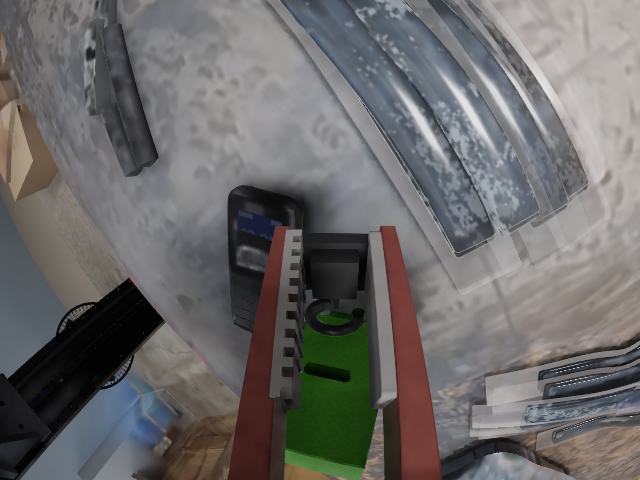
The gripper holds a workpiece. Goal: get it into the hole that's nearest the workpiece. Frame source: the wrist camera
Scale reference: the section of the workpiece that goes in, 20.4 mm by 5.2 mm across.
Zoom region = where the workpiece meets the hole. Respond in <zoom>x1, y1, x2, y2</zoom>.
<zoom>240, 170, 500, 430</zoom>
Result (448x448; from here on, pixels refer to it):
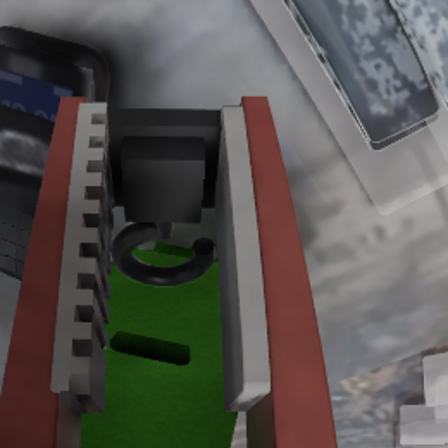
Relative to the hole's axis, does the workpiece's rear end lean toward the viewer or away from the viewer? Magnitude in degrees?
Toward, 2 deg
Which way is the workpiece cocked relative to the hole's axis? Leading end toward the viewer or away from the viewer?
Away
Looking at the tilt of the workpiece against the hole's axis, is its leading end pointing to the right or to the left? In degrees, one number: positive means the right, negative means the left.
-1
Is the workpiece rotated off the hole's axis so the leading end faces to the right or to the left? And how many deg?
Left, 1 deg
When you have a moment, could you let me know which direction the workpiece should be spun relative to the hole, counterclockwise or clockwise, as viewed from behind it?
Clockwise
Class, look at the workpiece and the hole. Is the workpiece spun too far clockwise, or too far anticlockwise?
anticlockwise
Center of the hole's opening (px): [150, 348]
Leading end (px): [162, 282]
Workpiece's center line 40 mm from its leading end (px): [163, 137]
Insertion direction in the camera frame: [0.05, 0.79, 0.61]
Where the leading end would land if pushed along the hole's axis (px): [163, 348]
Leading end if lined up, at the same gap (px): [146, 283]
